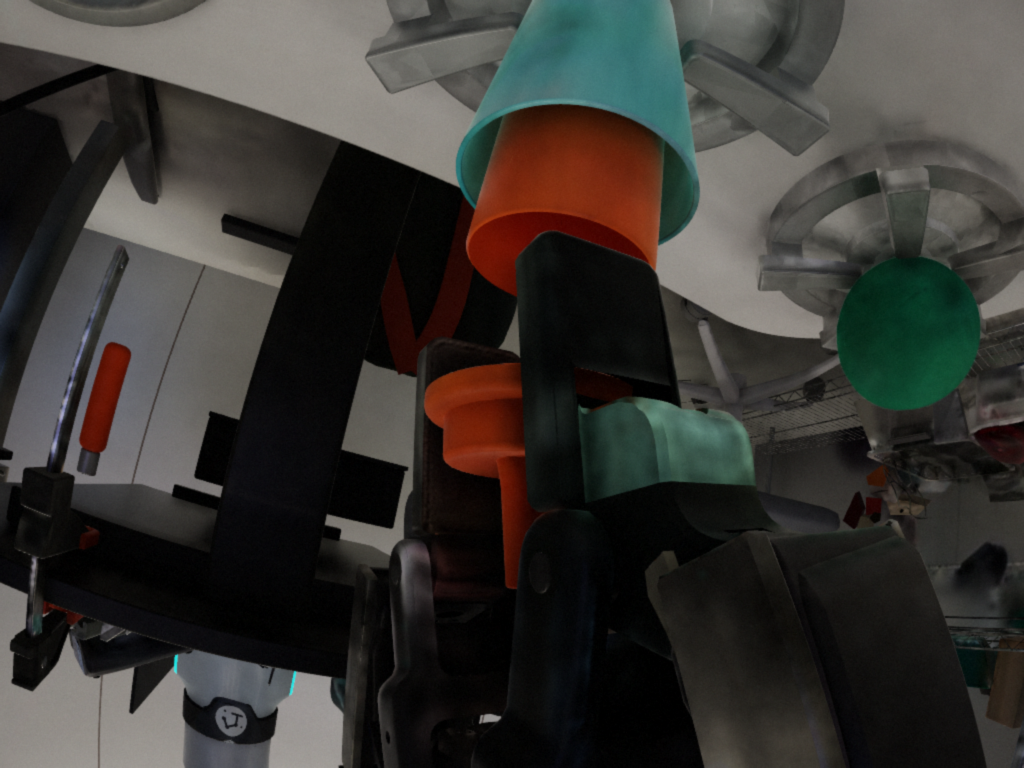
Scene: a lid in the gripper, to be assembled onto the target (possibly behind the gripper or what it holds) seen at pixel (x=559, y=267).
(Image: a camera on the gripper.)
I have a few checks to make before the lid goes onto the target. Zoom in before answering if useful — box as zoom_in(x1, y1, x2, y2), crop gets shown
zoom_in(230, 20, 790, 580)
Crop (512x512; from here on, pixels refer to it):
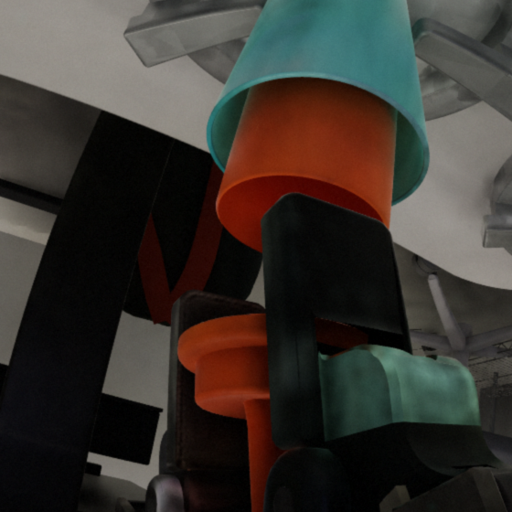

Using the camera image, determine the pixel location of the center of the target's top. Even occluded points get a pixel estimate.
(300,226)

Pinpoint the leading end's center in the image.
(277,349)

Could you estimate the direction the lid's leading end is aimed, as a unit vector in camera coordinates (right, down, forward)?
[0.05, -0.94, 0.33]

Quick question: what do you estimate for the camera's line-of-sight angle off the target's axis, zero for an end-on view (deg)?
60°

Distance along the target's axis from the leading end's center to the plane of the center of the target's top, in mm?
26 mm

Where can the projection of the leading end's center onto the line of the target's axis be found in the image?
(279,350)

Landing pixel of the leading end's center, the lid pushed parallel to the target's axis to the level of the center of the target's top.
(299,225)

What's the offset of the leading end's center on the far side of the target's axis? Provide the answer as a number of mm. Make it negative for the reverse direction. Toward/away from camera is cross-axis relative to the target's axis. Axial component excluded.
0

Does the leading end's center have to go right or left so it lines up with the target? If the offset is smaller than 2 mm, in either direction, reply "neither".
neither

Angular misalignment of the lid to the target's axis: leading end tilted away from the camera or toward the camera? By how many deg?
away, 2°

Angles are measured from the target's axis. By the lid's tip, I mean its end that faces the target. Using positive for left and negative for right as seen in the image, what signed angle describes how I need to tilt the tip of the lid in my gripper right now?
-8°

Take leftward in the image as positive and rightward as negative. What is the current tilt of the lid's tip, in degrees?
8°
